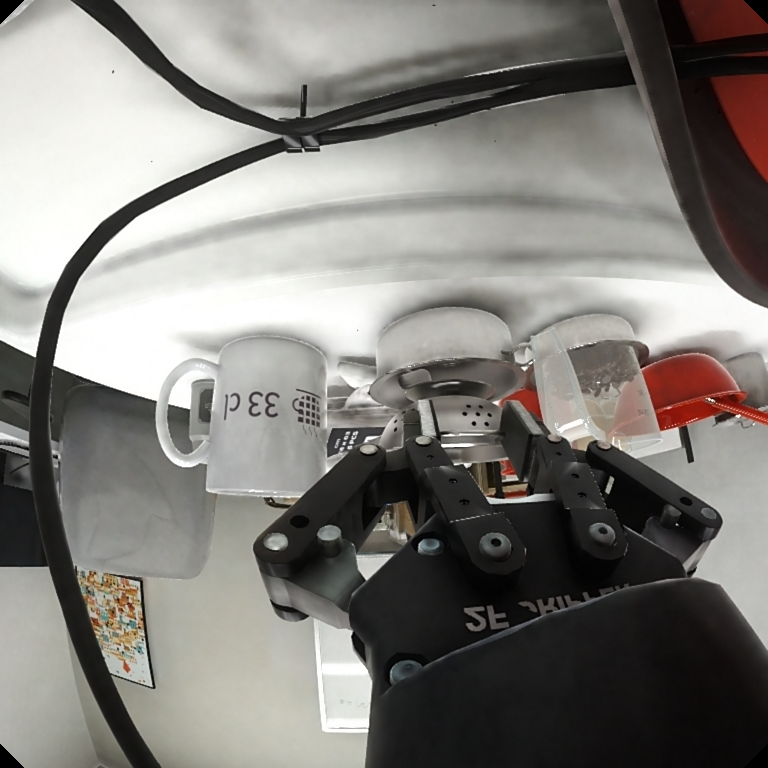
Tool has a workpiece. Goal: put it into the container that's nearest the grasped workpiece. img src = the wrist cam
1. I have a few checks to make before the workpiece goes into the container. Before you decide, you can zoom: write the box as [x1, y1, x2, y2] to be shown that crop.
[280, 250, 560, 530]
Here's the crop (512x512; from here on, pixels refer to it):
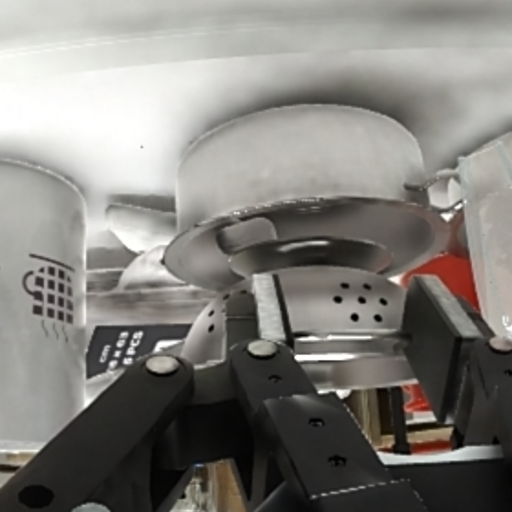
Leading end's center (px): [310, 260]
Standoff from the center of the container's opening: 2 mm
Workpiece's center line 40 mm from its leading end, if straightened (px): [321, 376]
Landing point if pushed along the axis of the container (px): [310, 255]
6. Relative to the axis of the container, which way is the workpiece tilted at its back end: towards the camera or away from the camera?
Away
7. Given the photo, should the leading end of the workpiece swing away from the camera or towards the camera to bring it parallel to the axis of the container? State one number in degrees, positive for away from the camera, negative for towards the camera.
2
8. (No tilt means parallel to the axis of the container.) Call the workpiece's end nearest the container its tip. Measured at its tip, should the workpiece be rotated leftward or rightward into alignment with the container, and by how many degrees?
Leftward, 4°
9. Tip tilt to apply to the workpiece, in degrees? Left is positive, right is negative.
+4°
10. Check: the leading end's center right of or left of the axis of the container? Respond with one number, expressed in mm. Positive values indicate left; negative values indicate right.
-1
